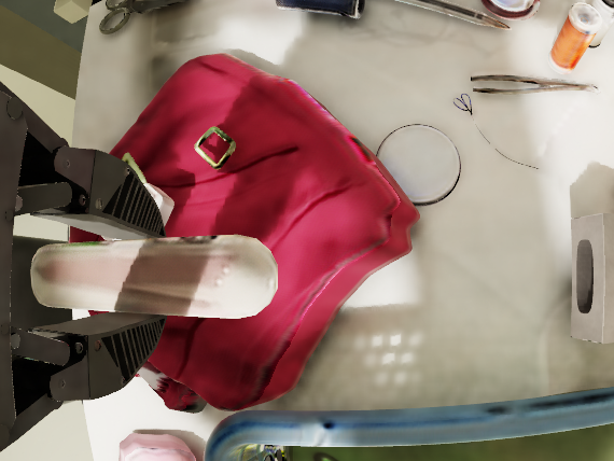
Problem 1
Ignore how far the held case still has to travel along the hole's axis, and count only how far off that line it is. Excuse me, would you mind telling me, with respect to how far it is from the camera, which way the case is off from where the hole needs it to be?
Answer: Too near the camera
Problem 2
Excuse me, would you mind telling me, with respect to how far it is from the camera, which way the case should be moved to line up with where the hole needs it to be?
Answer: Farther from the camera
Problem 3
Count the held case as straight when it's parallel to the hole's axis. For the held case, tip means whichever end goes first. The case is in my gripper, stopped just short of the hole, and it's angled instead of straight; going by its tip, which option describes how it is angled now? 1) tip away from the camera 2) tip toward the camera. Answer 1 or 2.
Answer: 2
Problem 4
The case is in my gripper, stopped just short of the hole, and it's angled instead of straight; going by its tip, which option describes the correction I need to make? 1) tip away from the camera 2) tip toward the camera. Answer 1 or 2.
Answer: 1
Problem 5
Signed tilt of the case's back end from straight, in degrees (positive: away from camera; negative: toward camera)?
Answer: +20°
